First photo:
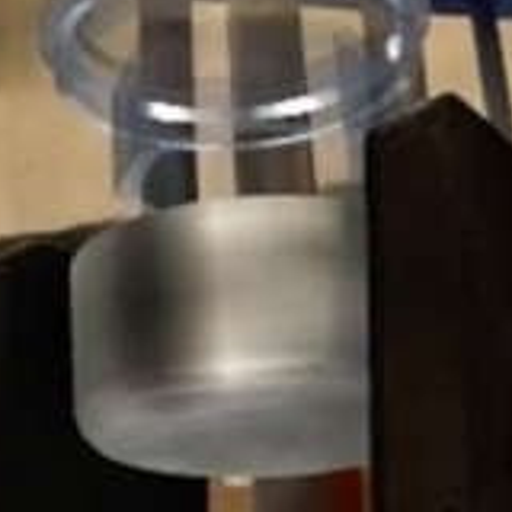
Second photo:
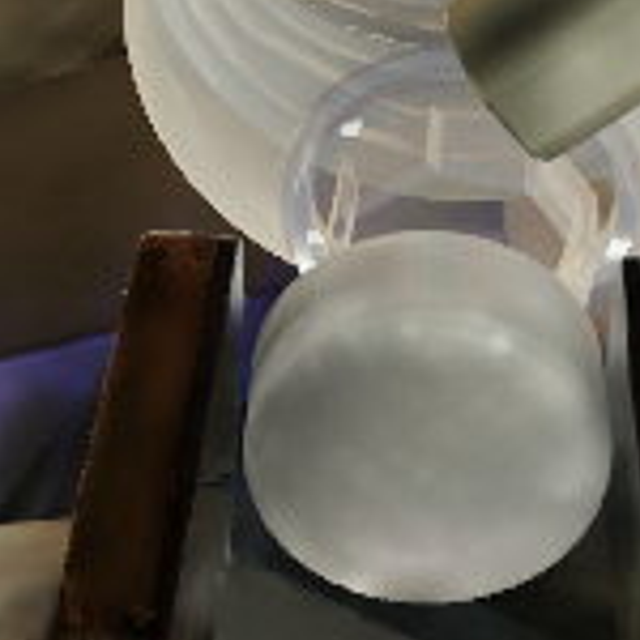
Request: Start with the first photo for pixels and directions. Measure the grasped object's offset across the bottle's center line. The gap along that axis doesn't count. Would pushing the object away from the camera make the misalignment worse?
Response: No

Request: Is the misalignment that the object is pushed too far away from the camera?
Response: No
